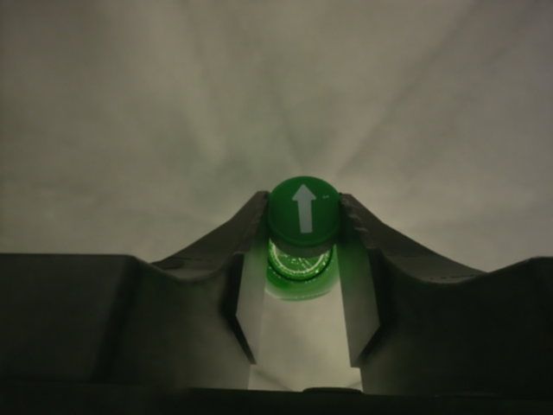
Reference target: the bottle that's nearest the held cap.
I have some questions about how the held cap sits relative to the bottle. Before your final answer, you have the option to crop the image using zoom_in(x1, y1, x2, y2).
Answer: zoom_in(210, 140, 400, 330)
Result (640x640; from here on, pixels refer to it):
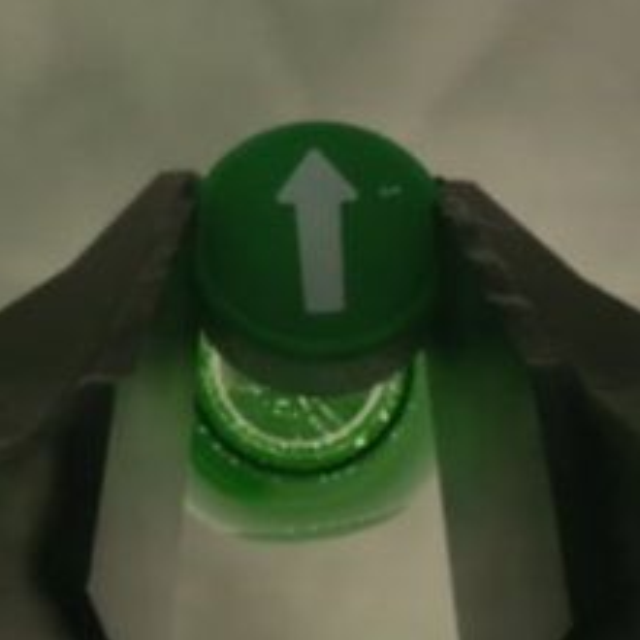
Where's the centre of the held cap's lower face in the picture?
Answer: (316, 278)
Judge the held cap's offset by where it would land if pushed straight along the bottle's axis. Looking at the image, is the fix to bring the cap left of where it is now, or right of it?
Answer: The fix is to bring it left.
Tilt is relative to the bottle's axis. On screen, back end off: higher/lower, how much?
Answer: Higher, 19°
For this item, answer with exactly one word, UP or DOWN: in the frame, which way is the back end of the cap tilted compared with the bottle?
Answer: UP
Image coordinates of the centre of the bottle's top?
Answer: (299, 356)
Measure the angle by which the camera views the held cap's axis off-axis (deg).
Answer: 25
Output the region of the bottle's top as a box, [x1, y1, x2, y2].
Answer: [200, 256, 400, 457]
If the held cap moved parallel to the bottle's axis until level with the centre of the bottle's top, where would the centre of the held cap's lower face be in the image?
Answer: (314, 286)
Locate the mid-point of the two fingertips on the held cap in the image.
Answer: (317, 161)
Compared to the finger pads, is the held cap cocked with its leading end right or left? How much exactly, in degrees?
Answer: 1° left
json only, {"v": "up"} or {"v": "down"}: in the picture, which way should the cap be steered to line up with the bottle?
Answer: {"v": "down"}
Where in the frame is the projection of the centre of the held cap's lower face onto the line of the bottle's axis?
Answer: (300, 352)
